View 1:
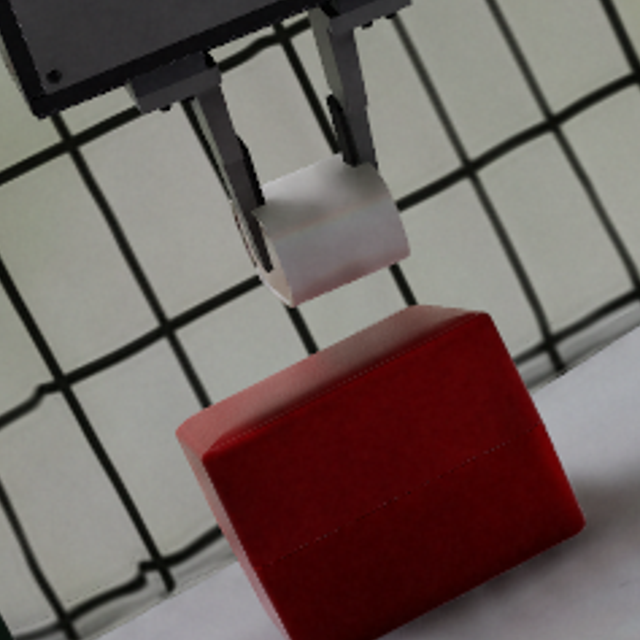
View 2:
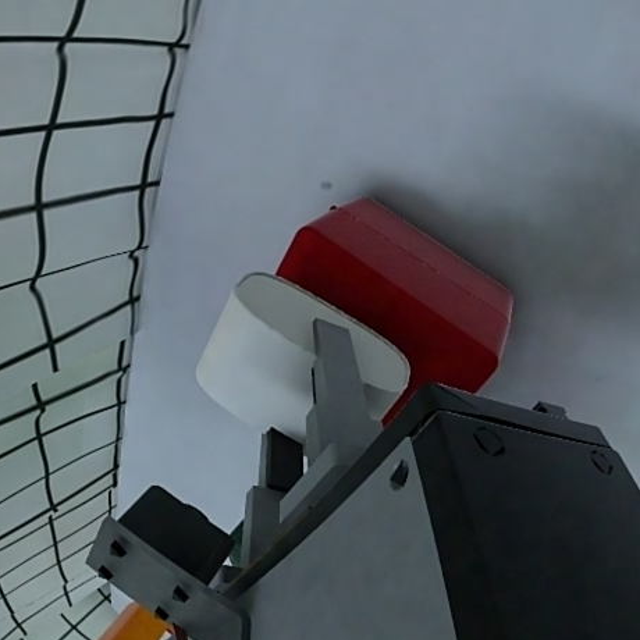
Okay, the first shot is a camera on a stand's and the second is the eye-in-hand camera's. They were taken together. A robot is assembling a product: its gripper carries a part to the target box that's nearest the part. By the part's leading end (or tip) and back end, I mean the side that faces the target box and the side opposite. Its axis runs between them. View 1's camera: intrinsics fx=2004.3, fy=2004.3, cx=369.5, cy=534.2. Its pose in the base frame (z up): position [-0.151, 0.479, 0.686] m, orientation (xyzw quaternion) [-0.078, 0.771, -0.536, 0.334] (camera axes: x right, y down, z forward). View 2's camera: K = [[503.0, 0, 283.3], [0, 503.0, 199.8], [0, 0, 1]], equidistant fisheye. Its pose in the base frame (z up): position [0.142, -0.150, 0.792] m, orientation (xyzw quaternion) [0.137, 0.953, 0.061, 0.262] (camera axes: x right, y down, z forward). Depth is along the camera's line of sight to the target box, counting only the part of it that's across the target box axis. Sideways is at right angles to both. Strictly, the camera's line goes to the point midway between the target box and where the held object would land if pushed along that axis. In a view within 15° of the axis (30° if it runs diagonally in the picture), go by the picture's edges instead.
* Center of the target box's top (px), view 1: (317, 365)
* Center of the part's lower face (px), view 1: (336, 276)
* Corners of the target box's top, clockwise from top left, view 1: (191, 412), (403, 305), (458, 312), (217, 434)
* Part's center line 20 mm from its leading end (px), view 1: (315, 221)
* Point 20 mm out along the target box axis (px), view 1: (290, 311)
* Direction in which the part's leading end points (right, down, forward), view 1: [0.34, 0.87, 0.35]
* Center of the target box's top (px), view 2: (341, 376)
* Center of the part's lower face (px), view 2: (313, 348)
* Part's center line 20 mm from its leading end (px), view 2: (298, 374)
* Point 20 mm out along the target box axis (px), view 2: (322, 399)
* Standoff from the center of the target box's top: 0.023 m
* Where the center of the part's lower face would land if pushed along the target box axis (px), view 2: (336, 325)
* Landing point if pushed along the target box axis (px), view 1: (364, 335)
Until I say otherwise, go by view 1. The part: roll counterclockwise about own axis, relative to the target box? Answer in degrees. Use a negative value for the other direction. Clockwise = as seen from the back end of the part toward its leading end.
0
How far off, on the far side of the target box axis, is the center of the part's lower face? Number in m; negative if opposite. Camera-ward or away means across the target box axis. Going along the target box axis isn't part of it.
0.018
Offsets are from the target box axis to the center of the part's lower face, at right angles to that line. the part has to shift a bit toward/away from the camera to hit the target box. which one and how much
toward, 18 mm
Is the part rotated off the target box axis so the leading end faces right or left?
Left
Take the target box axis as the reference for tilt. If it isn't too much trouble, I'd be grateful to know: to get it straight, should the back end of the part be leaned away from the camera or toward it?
Away
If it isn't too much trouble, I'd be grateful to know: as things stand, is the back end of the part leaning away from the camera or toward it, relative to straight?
Toward
